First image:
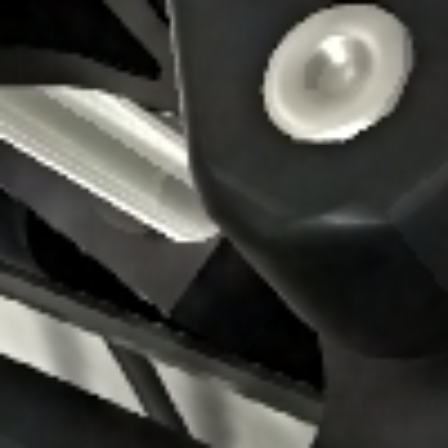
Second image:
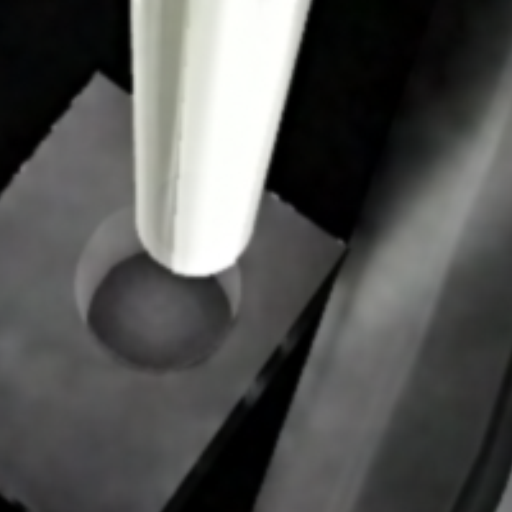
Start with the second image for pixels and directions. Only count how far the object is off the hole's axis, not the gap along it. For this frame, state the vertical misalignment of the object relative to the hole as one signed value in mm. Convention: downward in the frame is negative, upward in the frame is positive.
+5.7 mm
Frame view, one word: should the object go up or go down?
down
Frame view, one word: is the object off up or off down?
up
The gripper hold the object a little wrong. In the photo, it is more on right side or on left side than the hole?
Right side
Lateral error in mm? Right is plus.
3.1 mm
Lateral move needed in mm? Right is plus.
-3.1 mm
